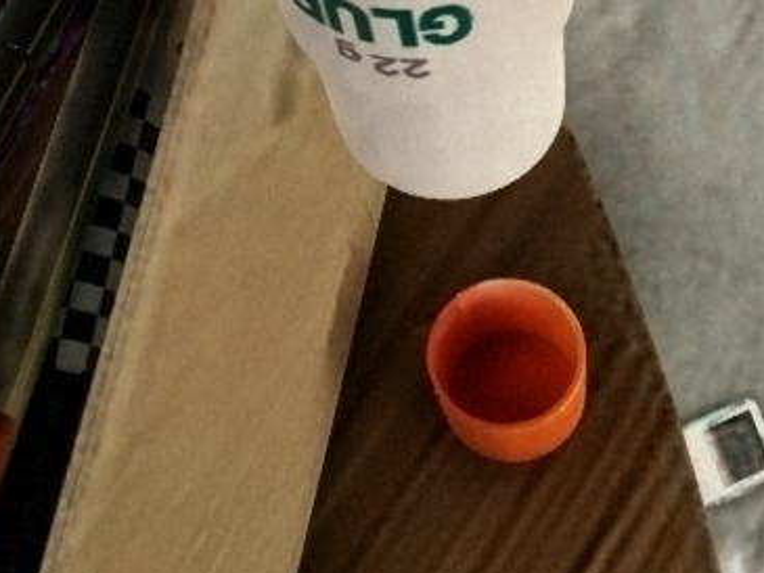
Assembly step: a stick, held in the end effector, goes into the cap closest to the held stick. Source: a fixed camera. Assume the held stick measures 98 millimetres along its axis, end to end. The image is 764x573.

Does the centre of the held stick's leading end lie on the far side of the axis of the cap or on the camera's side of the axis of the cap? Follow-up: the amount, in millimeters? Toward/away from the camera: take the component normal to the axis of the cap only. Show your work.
Leading end at x=449, y=95, cap at x=505, y=353
Gap along the axis ≈ 86.8 mm
Pushed straight in, it lands at x=503, y=352
Its miss has a component of 1.2 px away from the camera
Scale that way ≈ 5.81 px/mm
Offset = 1.2 / 5.81 = 0.2 mm
So: far side, 0.2 mm
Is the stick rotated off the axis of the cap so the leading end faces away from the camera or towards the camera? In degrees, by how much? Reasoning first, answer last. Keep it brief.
If it were straight, the stick would be seen about 28° from end-on
It's seen about 33° from end-on
Its rear end leans 33 - 28 = 5° away from the camera, so its leading end points towards the camera
So: towards, 5 deg
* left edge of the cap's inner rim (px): x=433, y=367
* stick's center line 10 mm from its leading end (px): x=439, y=36
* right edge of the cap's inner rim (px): x=577, y=339
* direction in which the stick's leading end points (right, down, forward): [-0.02, 0.27, 0.96]
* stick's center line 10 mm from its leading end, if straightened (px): x=439, y=44
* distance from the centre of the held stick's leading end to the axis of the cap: 0.4 mm
